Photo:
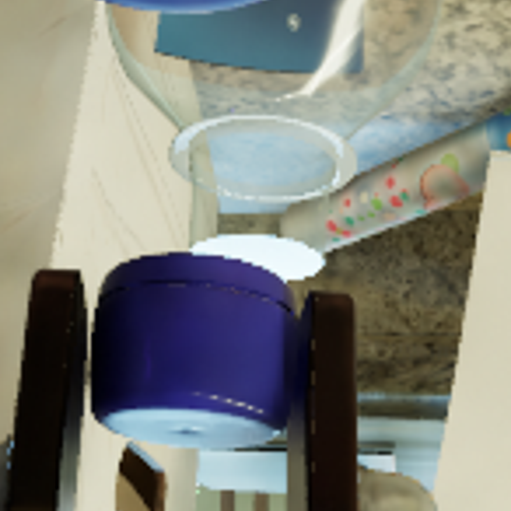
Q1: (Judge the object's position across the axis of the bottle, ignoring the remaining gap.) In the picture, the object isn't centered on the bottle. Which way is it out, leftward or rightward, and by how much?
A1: Leftward, 8.9 mm
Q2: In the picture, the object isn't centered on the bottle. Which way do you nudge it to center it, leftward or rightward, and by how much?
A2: Rightward, 8.9 mm
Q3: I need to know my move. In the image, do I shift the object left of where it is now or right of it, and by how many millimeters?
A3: Right of it, 8.9 mm
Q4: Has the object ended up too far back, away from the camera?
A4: No
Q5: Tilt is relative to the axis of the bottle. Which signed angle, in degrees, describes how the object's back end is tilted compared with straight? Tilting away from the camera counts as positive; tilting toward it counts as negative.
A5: -4°
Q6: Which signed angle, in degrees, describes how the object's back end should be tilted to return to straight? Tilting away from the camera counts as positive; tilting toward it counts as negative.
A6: +4°
